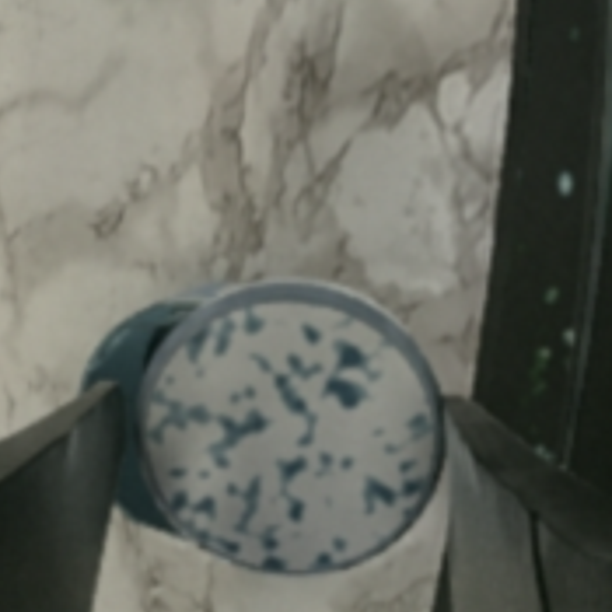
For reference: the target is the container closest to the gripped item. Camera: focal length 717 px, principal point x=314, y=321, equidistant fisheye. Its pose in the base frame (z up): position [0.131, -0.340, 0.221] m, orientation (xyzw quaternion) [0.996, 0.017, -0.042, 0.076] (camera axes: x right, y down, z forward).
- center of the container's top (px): x=182, y=433
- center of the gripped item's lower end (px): x=291, y=427
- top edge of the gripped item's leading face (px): x=290, y=277
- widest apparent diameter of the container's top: 234 px
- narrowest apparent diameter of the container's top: 211 px
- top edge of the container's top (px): x=178, y=315
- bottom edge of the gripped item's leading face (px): x=293, y=558
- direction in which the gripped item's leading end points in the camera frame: [0.03, -0.19, 0.98]
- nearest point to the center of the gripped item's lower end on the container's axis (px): x=165, y=453
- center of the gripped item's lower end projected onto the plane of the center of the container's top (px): x=299, y=408

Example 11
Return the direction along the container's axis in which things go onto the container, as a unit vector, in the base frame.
[0.00, 0.00, -1.00]

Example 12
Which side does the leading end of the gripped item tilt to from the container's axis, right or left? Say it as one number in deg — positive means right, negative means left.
-3.3

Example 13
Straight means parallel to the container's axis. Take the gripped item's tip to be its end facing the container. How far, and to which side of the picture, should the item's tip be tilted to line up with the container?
3.3° to the right

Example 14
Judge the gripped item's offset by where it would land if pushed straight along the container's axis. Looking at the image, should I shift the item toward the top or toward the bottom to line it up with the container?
Shift it toward the bottom of the image.

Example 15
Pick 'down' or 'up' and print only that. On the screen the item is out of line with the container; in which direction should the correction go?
down

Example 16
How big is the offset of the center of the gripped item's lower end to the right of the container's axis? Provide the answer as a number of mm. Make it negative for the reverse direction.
28.7

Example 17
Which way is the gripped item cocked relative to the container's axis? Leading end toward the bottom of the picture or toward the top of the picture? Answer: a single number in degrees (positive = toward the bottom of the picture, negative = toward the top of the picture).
-2.0

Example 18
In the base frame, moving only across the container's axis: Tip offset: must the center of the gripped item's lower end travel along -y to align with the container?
yes
